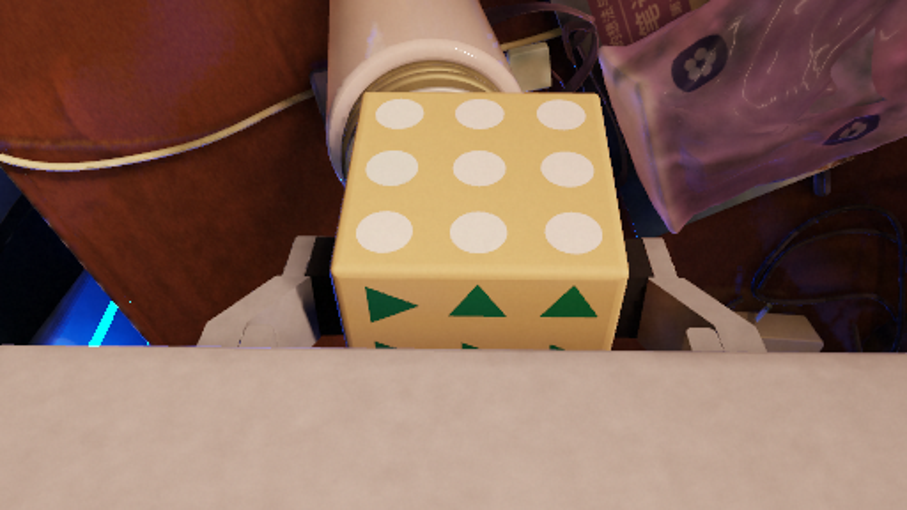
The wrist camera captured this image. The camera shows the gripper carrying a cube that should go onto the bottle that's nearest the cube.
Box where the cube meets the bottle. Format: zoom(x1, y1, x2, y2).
zoom(240, 0, 710, 470)
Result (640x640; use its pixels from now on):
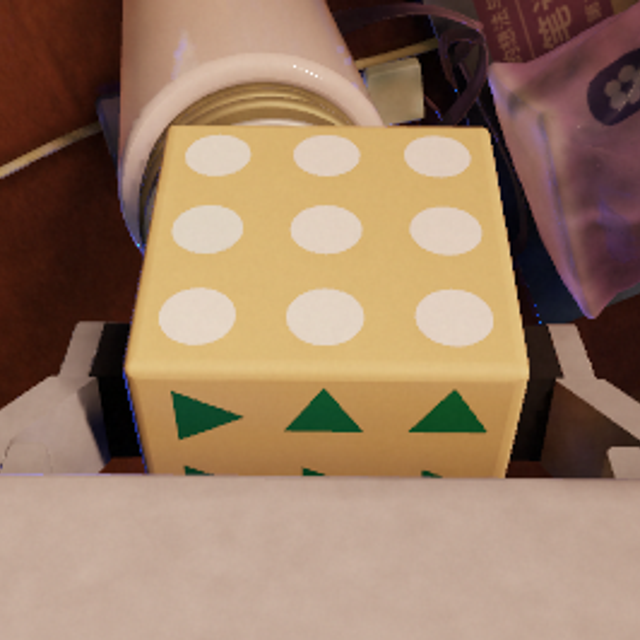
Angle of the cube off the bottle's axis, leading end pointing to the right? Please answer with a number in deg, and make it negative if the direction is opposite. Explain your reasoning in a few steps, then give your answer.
Leading end at (325, 242)
50 mm back along its center line: (323, 448)
If it were straight, that would be at (374, 403)
The difference has a component of 60.8 px to the left
At about 6.19 px/mm, that's 60.8 / 6.19 = 9.8 mm
Its back end leans asin(9.8 / 50) = 11° that way, so its leading end points to the right
Answer: +11
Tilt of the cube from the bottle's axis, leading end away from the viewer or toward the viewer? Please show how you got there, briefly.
Leading end at (325, 242)
50 mm back along its center line: (323, 448)
If it were straight, that would be at (374, 403)
The difference has a component of 37.7 px away from the viewer
At about 4.57 px/mm, that's 37.7 / 4.57 = 8.2 mm
Its back end leans asin(8.2 / 50) = 9° that way, so its leading end points toward the viewer
Answer: Toward
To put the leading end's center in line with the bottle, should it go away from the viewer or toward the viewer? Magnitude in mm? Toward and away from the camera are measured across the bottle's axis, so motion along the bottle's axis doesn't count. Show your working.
Leading end at (325, 242), bottle at (269, 237)
Gap along the axis ≈ 18.5 mm
Pushed straight on, it lands at (311, 197)
Its miss has a component of 27.0 px toward the viewer
Scale that way ≈ 4.05 px/mm
Offset = 27.0 / 4.05 = 6.7 mm
Answer: 6.7 mm away
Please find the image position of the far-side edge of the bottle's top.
(296, 333)
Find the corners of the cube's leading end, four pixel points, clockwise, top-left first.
(165, 120), (489, 122), (454, 340), (195, 337)
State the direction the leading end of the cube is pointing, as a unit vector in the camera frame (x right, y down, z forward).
[0.03, -0.75, 0.66]
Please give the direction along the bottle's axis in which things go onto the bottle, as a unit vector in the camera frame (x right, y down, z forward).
[-0.13, -0.60, 0.79]
